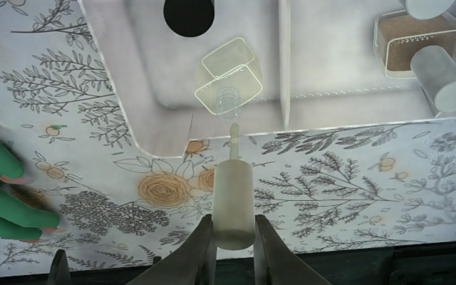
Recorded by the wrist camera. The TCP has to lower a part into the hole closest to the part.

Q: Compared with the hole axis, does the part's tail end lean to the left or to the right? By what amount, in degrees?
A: left, 1°
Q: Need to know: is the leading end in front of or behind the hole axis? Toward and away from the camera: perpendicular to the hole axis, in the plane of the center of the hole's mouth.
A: behind
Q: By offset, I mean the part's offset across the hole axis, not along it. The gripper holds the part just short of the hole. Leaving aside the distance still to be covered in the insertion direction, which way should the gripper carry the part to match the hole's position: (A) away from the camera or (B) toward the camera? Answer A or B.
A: B
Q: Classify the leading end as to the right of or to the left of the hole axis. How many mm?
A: right, 2.7 mm
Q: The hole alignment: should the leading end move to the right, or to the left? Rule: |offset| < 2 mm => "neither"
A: left
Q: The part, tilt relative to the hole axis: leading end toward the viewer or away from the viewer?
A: toward
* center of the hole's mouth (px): [228, 113]
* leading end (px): [234, 124]
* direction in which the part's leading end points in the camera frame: [0.02, -0.73, 0.68]
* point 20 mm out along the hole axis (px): [228, 145]
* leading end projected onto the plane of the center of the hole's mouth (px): [234, 118]
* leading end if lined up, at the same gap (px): [228, 119]
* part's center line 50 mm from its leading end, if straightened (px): [236, 218]
